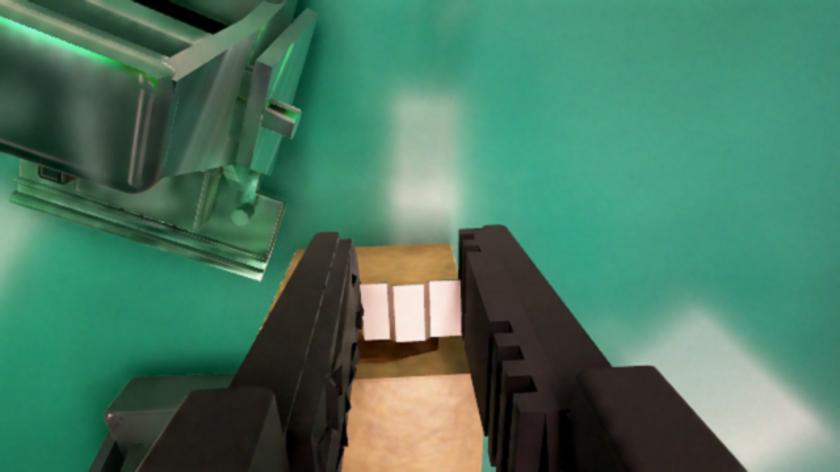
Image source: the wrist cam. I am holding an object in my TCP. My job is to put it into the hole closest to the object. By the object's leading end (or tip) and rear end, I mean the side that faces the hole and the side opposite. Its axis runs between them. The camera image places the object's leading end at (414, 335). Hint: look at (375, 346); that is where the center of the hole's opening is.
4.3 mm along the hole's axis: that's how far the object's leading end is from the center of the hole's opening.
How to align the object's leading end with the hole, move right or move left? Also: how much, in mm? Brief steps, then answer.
Leading end at (414, 335), hole at (375, 346)
Gap along the axis ≈ 4.3 mm
Pushed straight in, it lands at (415, 356)
Its miss has a component of 39.4 px right
Scale that way ≈ 5.91 px/mm
Offset = 39.4 / 5.91 = 6.7 mm
Answer: left, 6.7 mm
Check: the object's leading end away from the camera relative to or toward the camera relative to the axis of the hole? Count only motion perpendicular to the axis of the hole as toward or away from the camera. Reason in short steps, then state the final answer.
Leading end at (414, 335), hole at (375, 346)
Gap along the axis ≈ 4.3 mm
Pushed straight in, it lands at (415, 356)
Its miss has a component of 13.4 px toward the camera
Scale that way ≈ 3.79 px/mm
Offset = 13.4 / 3.79 = 3.5 mm
Answer: toward
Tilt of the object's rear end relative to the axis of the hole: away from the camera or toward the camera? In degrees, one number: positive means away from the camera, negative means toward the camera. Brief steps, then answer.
If it were straight, the object would be seen about 53° from end-on
It's seen about 55° from end-on
Its rear end leans 55 - 53 = 2° away from the camera, so its leading end points toward the camera
Answer: +2
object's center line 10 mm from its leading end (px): (413, 281)
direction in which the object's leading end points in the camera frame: [0.03, 0.92, 0.38]
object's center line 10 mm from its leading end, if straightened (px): (413, 282)
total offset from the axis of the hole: 7.6 mm
